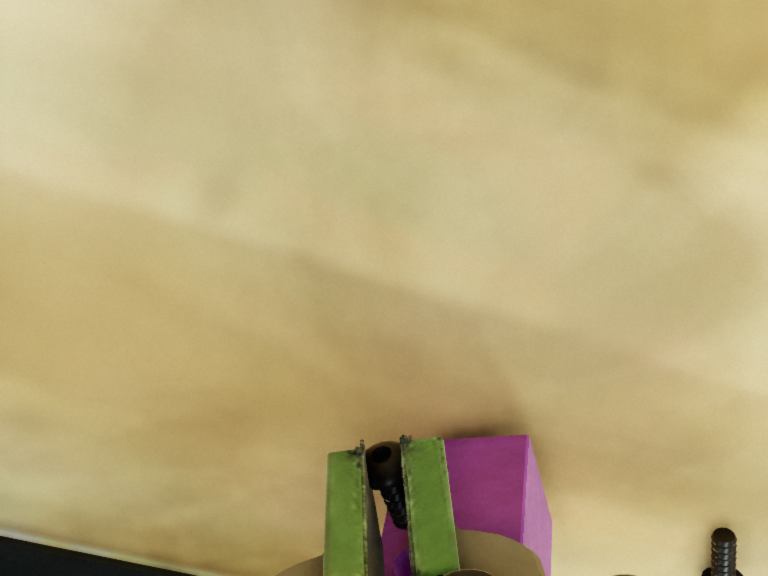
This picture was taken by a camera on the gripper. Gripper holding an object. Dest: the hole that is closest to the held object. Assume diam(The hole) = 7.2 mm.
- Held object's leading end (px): (408, 519)
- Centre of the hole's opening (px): (411, 564)
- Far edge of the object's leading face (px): (403, 508)
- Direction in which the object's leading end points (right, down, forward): [0.27, 0.77, 0.58]
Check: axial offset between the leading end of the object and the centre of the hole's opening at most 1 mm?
No
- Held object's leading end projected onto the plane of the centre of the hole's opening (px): (416, 538)
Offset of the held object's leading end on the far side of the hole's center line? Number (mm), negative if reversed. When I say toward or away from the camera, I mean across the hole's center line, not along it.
5
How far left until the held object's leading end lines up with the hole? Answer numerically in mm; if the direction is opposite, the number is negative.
3
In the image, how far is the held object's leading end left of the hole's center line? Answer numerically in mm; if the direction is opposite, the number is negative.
-3
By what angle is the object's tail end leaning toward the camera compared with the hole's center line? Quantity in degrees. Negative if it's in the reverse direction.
1
